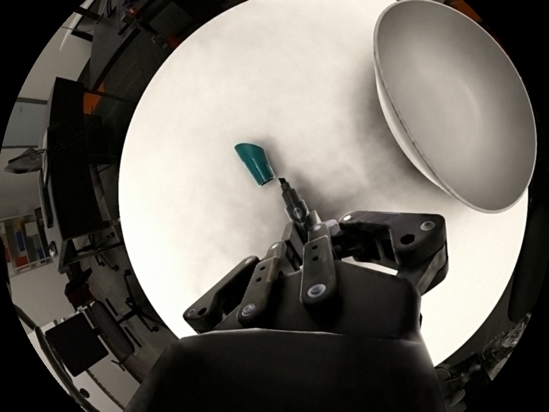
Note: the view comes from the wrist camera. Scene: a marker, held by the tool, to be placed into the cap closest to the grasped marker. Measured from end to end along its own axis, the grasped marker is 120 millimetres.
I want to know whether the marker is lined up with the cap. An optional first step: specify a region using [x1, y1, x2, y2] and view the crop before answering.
[220, 130, 320, 230]
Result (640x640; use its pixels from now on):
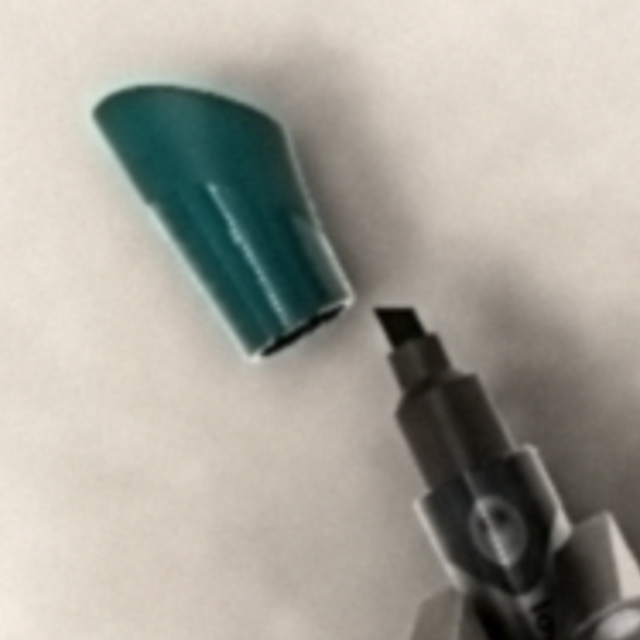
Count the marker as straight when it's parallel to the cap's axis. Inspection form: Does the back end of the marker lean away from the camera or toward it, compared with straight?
The back end leans 6° toward the camera.
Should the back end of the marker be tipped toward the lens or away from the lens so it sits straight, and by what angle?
Away from the lens, 6°
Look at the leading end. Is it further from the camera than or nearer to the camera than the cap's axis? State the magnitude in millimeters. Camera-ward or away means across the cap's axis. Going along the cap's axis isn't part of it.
Hard to tell from this view: probably between 12 mm nearer and 4 mm further. I'd look again from closer, or from another side.
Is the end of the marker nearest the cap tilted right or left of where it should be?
right
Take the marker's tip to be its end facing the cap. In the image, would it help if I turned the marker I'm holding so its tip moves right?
No
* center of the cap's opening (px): x=302, y=330
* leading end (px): x=385, y=305
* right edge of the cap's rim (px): x=346, y=303
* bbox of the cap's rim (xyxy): [257, 303, 346, 357]
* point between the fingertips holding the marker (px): x=548, y=618
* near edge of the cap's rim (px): x=297, y=326
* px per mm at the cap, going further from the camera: 0.9
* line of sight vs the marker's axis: 78°
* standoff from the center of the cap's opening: 3 mm
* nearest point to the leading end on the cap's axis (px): x=314, y=351
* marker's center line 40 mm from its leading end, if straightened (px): x=544, y=574
